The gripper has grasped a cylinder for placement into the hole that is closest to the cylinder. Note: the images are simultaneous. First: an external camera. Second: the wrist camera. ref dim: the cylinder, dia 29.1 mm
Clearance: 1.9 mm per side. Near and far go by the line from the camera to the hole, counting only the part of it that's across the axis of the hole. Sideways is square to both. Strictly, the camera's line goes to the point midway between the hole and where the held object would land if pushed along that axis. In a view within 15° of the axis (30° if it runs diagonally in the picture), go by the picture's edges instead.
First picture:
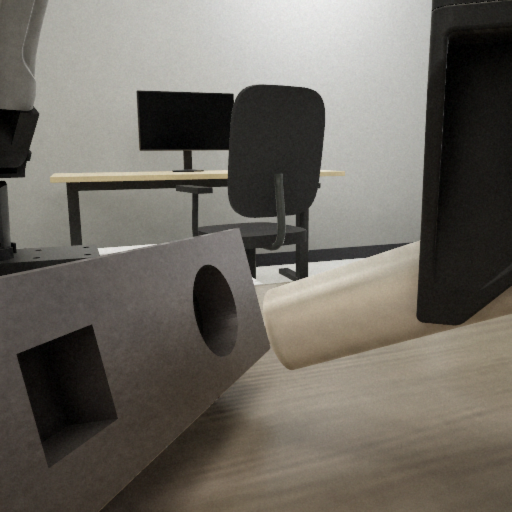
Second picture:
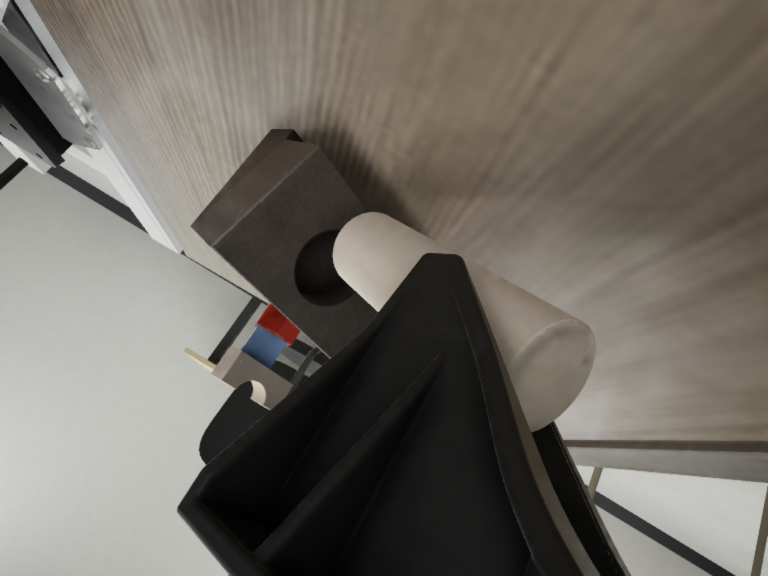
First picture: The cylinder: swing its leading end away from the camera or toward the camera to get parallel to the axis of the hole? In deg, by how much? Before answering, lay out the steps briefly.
If it were straight, the cylinder would be seen about 70° from end-on
It's seen about 69° from end-on
Its tail end leans 70 - 69 = 1° toward the camera, so its leading end points away from the camera
Answer: 1° toward

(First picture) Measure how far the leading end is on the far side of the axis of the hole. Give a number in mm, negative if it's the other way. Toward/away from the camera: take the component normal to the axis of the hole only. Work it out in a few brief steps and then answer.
The first picture: leading end at (282, 329), hole at (216, 310)
The second picture: leading end at (368, 250), hole at (332, 268)
Let g be the gap along the axis, d the offset away from the first picture's camera, and s the offset downward in the first picture
s ≈ 10.9 mm
In the first picture it looks 21.1 mm out along the axis: 0.9 g + 0.44 d - 0.01 s = 21.1
In the second picture it looks 7.8 mm out along the axis: 0.52 g - 0.78 d + 0.35 s = 7.8
Solving: g = 19.7 mm, d = 8.0 mm
Answer: 8.0
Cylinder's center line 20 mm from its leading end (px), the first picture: (335, 313)
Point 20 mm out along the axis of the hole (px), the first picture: (268, 299)
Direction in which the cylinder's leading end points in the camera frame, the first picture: [-0.88, 0.31, 0.36]
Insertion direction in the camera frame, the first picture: [-0.91, 0.22, 0.35]
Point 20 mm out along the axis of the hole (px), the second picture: (355, 283)
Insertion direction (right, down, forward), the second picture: [-0.53, -0.31, 0.79]
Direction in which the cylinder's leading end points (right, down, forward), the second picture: [-0.47, -0.38, 0.79]
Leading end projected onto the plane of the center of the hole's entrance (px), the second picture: (344, 238)
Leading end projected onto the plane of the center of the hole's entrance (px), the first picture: (232, 338)

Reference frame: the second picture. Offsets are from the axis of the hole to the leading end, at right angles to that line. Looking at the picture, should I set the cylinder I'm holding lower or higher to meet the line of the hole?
lower
